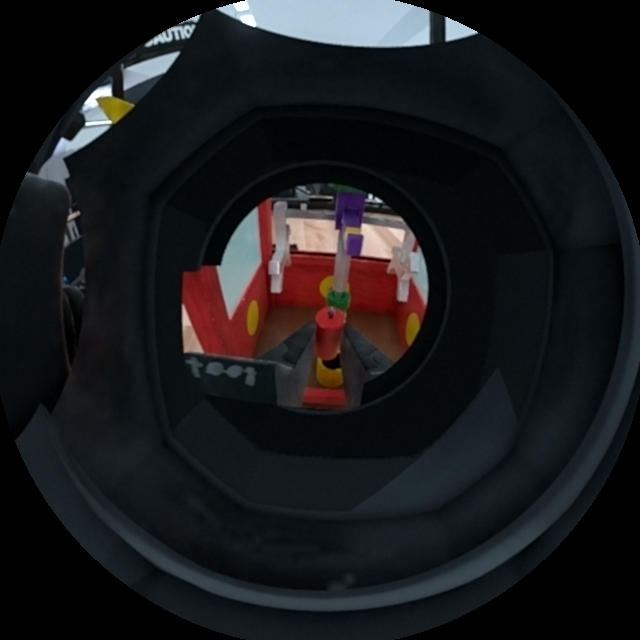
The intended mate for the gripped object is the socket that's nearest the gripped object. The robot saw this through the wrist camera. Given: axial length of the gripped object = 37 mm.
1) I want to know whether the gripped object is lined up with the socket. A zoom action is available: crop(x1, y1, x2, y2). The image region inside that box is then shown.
crop(270, 260, 420, 410)
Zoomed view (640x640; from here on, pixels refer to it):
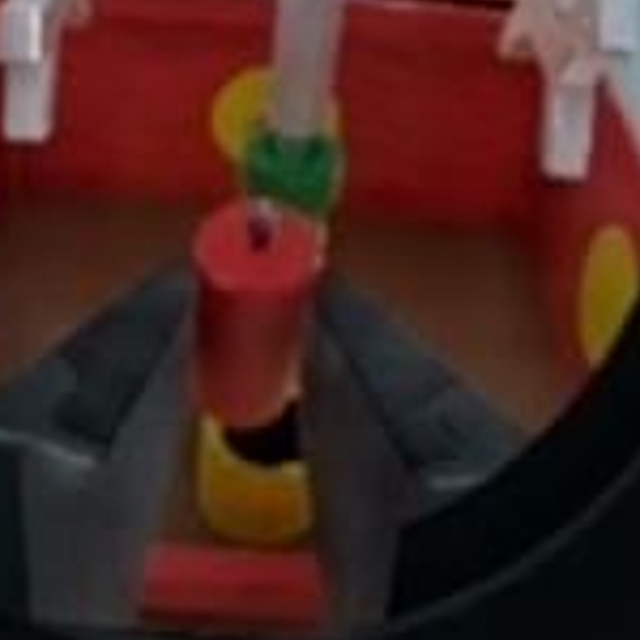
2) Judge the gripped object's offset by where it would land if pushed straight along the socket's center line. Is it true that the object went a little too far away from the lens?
No
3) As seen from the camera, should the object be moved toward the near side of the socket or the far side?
far
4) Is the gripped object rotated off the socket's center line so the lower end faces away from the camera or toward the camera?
Away
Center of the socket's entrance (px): (268, 427)
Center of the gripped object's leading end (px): (239, 385)
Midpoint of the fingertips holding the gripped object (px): (248, 302)
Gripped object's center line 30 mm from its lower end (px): (257, 254)
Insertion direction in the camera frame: [-0.05, 0.74, 0.67]
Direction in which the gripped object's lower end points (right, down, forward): [-0.04, 0.61, 0.79]
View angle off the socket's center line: 38 degrees
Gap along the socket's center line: 13.8 mm
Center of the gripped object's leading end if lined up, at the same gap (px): (277, 369)
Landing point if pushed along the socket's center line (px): (233, 444)
